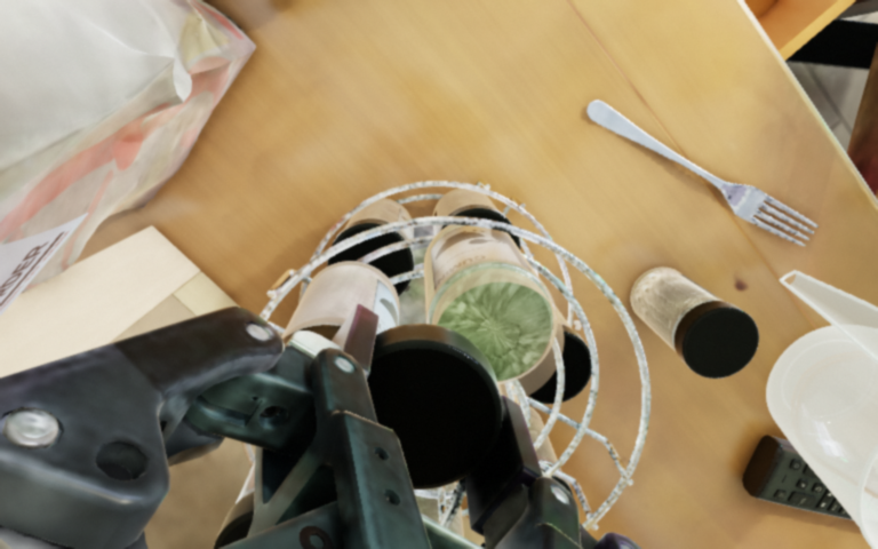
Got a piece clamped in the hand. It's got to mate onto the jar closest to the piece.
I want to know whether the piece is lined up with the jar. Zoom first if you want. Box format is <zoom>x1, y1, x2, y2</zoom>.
<zoom>210, 159, 600, 549</zoom>
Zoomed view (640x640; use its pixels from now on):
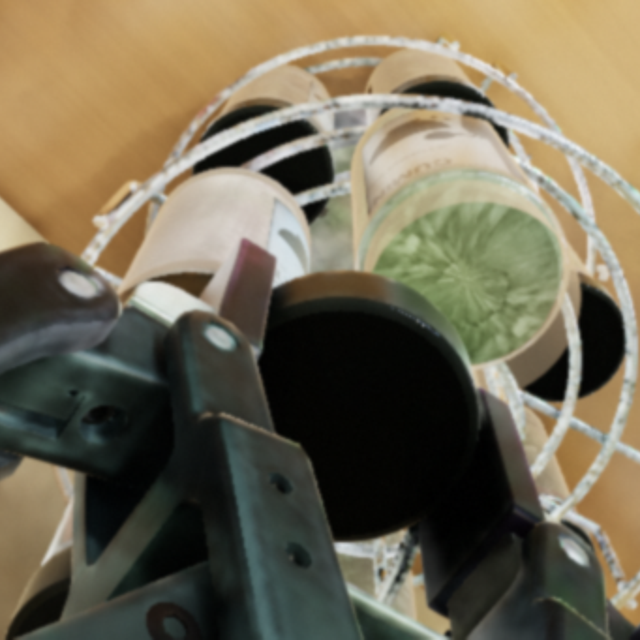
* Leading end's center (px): [343, 390]
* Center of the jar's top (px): [465, 280]
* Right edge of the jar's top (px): [559, 265]
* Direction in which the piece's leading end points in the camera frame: [-0.02, -0.29, 0.96]
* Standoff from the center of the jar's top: 22 mm
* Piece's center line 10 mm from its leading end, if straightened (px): [343, 420]

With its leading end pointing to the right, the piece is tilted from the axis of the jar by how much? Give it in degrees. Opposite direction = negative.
+1

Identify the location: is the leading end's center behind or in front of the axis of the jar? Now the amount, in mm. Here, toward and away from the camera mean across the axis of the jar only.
7 mm behind

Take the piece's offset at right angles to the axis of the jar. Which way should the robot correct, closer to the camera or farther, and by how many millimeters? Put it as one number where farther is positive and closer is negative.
-7 mm
